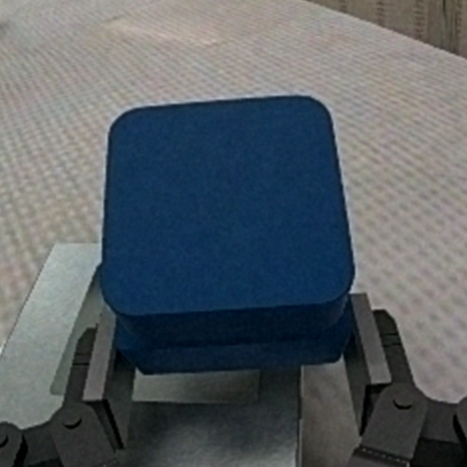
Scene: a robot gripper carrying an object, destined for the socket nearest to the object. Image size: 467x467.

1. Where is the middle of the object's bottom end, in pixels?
(234, 275)

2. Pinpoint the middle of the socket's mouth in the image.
(165, 323)

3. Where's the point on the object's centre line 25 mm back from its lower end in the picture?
(229, 243)

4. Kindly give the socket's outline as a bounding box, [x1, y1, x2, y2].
[47, 260, 267, 403]

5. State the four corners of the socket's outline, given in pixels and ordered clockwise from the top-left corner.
(98, 261), (267, 260), (257, 403), (47, 395)

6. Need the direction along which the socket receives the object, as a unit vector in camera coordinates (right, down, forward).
[0.09, 0.79, 0.60]

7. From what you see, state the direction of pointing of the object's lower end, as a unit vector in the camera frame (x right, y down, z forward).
[0.06, 0.42, 0.91]

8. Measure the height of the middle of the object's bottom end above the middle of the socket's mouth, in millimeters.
18.3

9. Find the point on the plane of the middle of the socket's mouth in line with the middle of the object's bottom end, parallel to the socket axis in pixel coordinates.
(238, 314)

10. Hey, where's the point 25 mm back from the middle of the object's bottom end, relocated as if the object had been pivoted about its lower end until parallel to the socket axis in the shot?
(227, 212)

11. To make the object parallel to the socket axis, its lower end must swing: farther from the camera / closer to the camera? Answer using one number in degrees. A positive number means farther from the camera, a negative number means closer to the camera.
-28

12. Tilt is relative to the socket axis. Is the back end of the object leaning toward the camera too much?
Yes

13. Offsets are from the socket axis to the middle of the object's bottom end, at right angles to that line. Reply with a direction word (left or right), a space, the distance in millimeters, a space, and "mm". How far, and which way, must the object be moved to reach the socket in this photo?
left 25.7 mm

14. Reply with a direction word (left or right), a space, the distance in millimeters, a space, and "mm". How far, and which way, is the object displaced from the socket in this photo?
right 25.7 mm

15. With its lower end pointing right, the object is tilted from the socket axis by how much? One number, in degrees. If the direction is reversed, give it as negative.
3

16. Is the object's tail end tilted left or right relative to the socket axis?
left

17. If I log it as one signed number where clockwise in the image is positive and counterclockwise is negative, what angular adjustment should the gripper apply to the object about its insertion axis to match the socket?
6°

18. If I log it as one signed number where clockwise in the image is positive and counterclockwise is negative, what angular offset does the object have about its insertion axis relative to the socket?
-6°
